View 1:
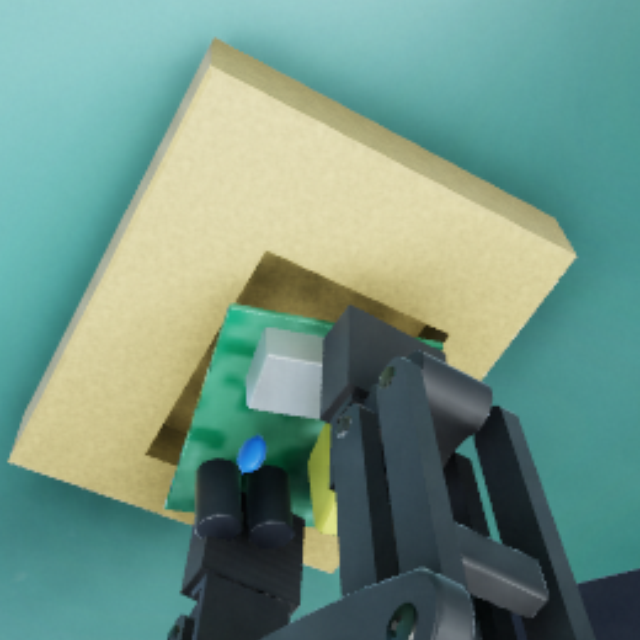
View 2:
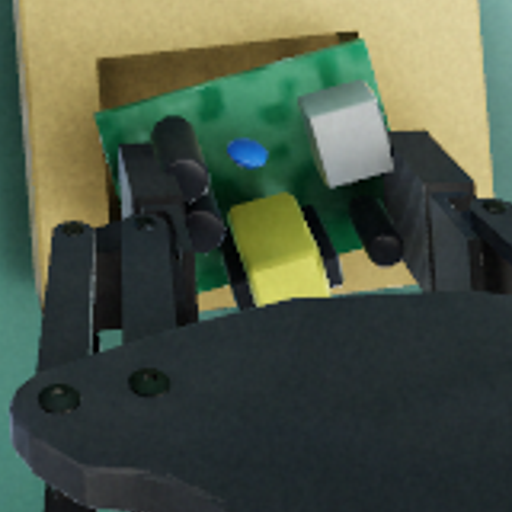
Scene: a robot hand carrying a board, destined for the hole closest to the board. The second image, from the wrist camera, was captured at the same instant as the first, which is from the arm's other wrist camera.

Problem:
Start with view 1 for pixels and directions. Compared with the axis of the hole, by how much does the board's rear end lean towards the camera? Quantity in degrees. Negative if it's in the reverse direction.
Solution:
-7
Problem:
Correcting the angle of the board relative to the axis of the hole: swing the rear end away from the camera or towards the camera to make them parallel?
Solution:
Towards
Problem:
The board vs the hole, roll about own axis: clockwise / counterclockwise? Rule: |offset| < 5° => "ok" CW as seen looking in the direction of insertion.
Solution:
Counterclockwise
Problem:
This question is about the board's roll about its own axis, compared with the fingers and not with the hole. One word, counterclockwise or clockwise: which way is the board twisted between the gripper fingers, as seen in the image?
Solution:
counterclockwise
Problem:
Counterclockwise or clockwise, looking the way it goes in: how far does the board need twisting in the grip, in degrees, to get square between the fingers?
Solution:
clockwise, 13 degrees
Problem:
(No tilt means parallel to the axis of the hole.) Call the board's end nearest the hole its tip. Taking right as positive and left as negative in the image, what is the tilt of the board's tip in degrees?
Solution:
-2°
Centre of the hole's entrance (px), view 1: (293, 396)
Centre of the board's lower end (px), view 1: (296, 427)
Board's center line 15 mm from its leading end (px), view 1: (303, 493)
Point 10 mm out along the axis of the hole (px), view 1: (295, 430)
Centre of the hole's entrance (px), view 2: (236, 145)
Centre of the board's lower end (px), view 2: (255, 170)
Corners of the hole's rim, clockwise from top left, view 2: (96, 58), (358, 30), (374, 230), (112, 262)
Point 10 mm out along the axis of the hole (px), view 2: (254, 172)
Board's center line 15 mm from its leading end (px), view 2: (278, 226)
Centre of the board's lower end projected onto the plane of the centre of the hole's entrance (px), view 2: (238, 145)
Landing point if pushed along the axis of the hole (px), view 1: (295, 394)
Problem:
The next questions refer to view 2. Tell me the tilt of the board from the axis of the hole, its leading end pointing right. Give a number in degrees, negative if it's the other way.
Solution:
5
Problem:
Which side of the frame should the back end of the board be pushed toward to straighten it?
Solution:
Right
